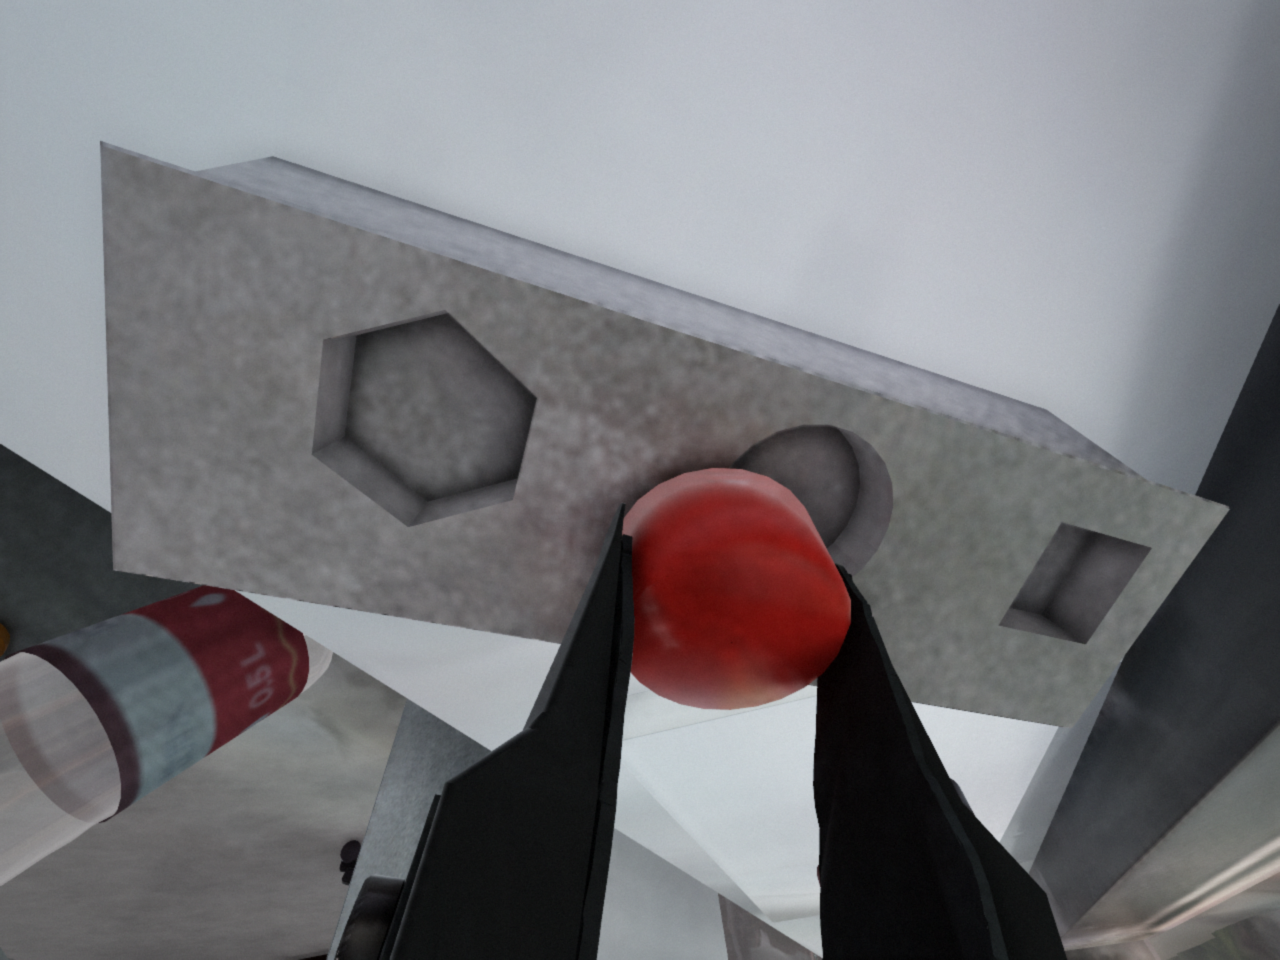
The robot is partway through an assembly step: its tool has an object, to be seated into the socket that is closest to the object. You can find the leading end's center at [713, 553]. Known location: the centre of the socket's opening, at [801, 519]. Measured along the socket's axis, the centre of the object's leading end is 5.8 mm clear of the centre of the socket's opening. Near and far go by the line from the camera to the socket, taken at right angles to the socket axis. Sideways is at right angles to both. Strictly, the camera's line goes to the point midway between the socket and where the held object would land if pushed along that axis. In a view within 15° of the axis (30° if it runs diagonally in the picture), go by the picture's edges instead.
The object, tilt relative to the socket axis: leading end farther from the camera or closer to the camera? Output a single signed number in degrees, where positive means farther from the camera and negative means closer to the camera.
-4.5

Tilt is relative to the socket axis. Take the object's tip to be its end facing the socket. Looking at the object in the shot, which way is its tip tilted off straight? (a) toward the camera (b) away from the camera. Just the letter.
a

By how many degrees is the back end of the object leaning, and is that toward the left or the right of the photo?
12.5°, toward the left.

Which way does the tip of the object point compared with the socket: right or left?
Right

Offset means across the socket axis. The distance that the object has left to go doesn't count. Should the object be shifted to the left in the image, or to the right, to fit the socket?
It should be shifted to the right.
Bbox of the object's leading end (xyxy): [614, 467, 813, 622]
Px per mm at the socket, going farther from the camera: 5.0
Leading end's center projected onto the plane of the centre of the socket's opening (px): [704, 537]
